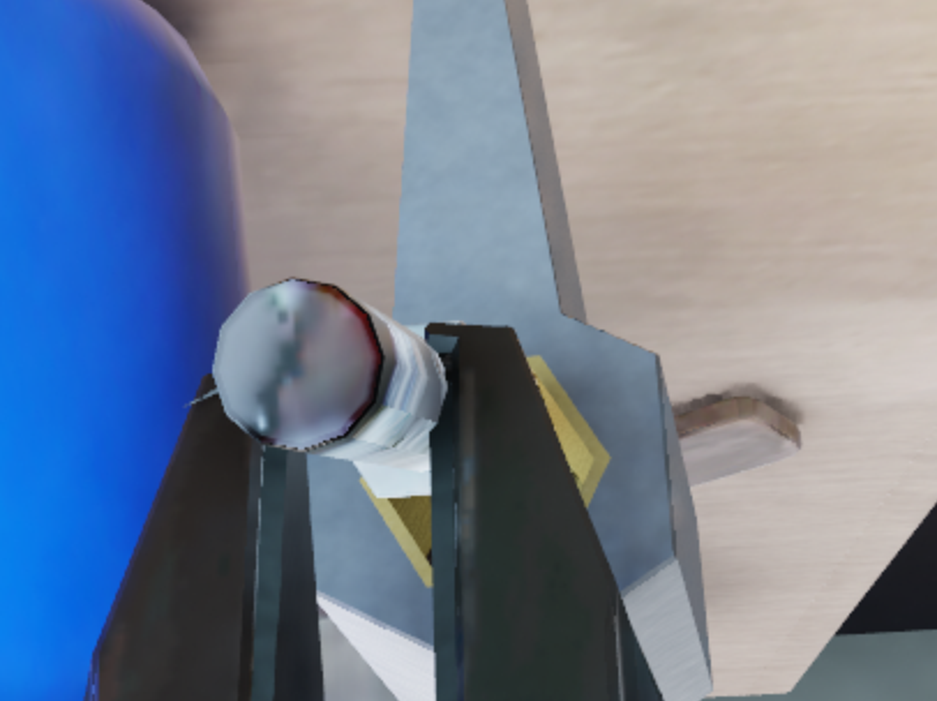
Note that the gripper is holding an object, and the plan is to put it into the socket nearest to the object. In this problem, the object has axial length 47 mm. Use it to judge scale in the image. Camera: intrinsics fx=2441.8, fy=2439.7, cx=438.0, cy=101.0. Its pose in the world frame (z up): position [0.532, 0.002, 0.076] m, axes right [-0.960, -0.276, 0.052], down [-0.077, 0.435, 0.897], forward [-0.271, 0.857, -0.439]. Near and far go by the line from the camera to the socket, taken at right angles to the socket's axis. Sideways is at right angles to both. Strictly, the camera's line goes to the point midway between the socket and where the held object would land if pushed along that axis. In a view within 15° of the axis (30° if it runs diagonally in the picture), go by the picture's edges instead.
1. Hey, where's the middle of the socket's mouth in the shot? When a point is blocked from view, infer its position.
[484, 469]

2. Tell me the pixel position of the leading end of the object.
[425, 411]

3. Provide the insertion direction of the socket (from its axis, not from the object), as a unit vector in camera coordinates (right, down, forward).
[0.16, 0.43, 0.89]

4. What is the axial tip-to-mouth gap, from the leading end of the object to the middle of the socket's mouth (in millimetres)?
22 mm

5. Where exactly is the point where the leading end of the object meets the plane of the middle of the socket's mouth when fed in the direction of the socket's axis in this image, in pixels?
[476, 508]

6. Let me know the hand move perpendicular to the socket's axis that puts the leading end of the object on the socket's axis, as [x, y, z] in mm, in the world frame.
[-0.7, -0.3, -2.8]

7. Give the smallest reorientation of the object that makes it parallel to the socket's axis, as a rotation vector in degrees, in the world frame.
[14, 7, 1]

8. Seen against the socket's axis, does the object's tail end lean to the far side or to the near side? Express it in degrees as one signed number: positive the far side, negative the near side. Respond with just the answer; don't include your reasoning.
-15

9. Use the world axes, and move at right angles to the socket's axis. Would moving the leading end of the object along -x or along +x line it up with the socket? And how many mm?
-x, 1 mm

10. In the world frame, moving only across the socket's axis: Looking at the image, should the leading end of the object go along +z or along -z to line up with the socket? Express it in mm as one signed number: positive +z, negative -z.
-3

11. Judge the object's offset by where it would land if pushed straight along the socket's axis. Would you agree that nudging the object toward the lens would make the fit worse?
Yes
